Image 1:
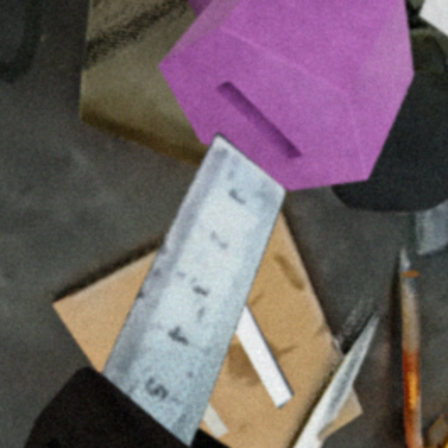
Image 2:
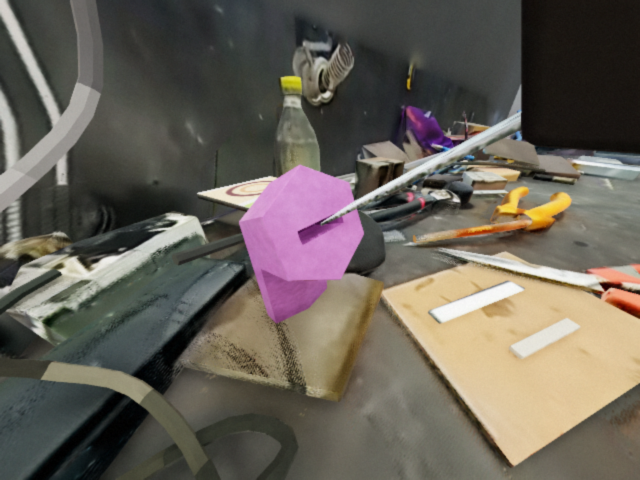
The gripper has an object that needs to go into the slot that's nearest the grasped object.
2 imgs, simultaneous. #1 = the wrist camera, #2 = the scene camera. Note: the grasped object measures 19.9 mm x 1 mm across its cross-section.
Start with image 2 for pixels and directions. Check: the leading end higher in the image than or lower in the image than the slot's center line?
higher

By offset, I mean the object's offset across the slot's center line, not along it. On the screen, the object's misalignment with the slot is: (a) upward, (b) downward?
(a) upward

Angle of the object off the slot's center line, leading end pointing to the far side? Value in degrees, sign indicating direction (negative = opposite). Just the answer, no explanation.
+3

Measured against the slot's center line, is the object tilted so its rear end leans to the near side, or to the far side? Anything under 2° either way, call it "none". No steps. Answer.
near side

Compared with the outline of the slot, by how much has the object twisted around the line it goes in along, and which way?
Anticlockwise, 6°.

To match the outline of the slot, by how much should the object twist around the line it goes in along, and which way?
Clockwise, 6°.

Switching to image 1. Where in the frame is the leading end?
(253, 160)

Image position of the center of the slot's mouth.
(260, 122)

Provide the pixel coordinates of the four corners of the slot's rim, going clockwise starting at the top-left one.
(214, 87), (229, 80), (304, 155), (288, 159)

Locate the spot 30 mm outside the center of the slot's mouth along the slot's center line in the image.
(191, 233)

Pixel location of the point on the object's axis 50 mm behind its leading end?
(157, 386)

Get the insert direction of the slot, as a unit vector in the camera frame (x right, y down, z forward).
[0.44, -0.78, 0.45]

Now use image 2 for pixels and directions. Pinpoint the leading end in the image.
(337, 213)

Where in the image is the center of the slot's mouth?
(322, 226)

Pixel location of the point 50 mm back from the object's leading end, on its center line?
(510, 124)

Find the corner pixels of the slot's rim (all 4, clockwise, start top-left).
(296, 231), (340, 210), (344, 222), (302, 245)

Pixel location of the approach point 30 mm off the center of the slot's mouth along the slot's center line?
(379, 223)

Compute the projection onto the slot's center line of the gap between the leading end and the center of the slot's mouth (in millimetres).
10.9 mm

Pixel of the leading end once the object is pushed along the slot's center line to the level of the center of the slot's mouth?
(321, 215)

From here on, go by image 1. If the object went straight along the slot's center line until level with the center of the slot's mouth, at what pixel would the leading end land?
(276, 121)

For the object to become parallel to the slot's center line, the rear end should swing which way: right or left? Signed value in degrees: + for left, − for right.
+6

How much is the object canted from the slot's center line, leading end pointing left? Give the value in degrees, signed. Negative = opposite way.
+6
